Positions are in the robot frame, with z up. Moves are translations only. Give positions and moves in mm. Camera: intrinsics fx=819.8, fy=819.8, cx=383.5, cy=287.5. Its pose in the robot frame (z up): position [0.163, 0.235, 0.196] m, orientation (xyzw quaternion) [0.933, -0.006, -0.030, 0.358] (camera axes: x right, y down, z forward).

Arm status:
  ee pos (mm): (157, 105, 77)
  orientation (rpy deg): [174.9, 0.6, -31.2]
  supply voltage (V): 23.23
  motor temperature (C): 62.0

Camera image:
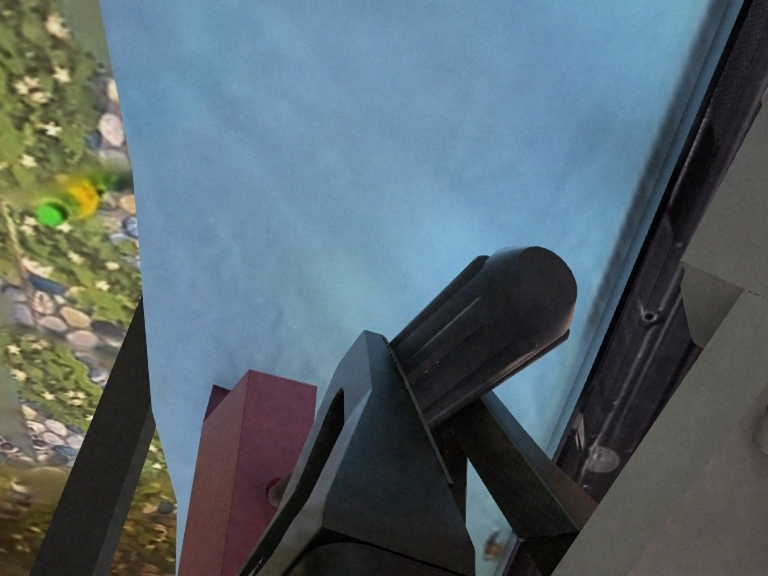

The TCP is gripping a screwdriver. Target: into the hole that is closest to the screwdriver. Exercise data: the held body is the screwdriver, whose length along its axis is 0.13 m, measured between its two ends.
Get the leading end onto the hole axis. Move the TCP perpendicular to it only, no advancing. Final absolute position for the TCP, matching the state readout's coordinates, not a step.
(158, 105, 74)
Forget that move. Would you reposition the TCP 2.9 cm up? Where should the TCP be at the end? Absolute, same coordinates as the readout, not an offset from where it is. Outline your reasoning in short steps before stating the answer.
Now at (157, 105, 77)
Move by (0, 0, 29)
x: 157 + 0 = 157
y: 105 + 0 = 105
z: 77 + 29 = 106
=> (157, 105, 106)
